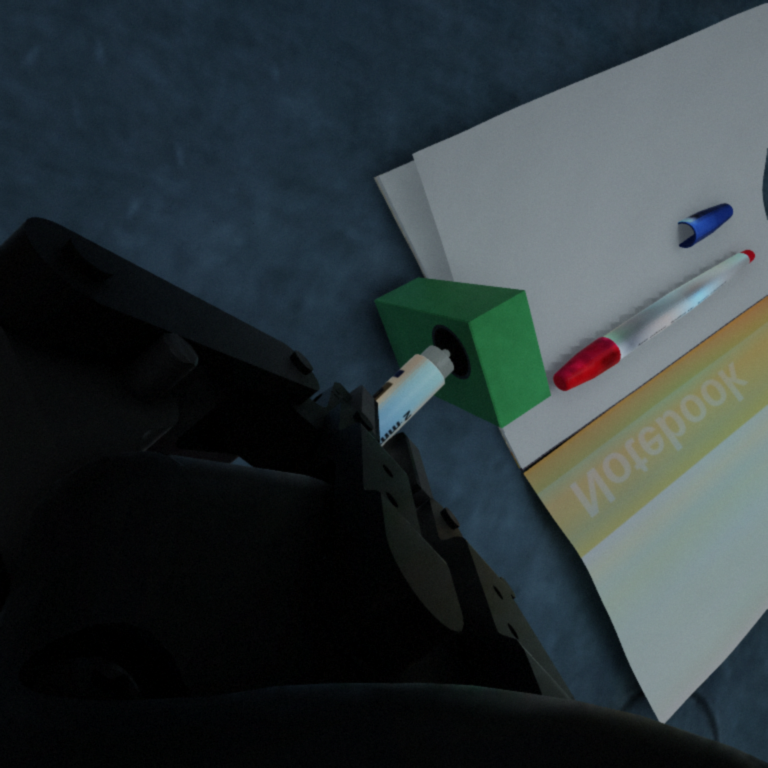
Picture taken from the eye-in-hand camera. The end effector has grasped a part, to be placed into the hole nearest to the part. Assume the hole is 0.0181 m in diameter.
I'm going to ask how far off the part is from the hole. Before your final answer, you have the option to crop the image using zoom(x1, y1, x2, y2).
zoom(350, 270, 530, 450)
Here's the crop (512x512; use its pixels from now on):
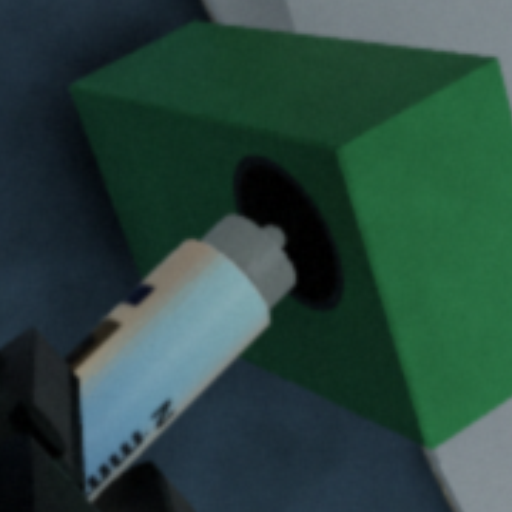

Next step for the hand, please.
Tilt the part's rear end 13 degrees toward the top of the picture and 3 degrees to the near side, pivoting on its leading end. Move the part 8 mm to the far side. Then guide it straight in.
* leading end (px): [280, 230]
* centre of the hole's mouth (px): [286, 234]
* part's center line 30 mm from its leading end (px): [93, 413]
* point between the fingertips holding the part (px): [34, 499]
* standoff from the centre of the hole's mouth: 4 mm
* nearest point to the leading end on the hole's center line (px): [259, 250]
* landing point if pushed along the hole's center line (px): [308, 213]
